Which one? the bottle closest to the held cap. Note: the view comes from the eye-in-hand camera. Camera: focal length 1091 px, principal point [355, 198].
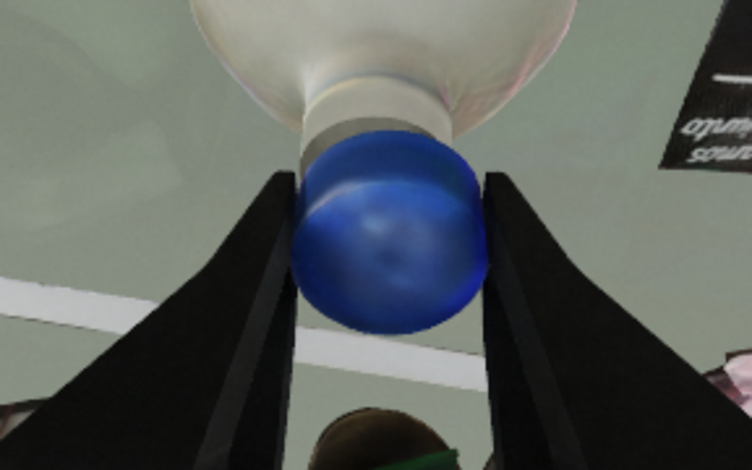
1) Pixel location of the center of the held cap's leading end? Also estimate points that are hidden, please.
[389, 206]
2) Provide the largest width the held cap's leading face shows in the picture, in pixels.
185 px
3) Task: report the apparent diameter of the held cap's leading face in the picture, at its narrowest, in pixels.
144 px
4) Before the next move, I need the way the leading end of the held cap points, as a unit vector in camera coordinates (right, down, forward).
[0.03, -0.62, 0.78]
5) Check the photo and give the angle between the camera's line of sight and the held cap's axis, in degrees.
38.8°
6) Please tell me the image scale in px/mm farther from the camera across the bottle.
4.5
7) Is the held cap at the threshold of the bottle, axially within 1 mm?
no
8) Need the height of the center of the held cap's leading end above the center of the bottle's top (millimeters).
7.1 mm
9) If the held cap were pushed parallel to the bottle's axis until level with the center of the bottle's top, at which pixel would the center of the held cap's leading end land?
[390, 173]
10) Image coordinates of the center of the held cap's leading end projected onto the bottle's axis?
[374, 206]
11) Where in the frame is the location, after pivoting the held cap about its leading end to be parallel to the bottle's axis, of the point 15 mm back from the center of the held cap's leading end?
[388, 282]
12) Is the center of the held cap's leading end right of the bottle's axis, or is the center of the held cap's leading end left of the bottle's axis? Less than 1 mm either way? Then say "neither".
right
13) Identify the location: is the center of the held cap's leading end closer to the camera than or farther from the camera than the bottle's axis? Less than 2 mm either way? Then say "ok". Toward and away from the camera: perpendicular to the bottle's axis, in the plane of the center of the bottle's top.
ok
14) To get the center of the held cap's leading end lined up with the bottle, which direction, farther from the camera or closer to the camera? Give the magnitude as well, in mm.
farther, 0.2 mm
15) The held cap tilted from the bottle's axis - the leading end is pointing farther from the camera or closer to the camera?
farther
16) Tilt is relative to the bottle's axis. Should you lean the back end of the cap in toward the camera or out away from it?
away
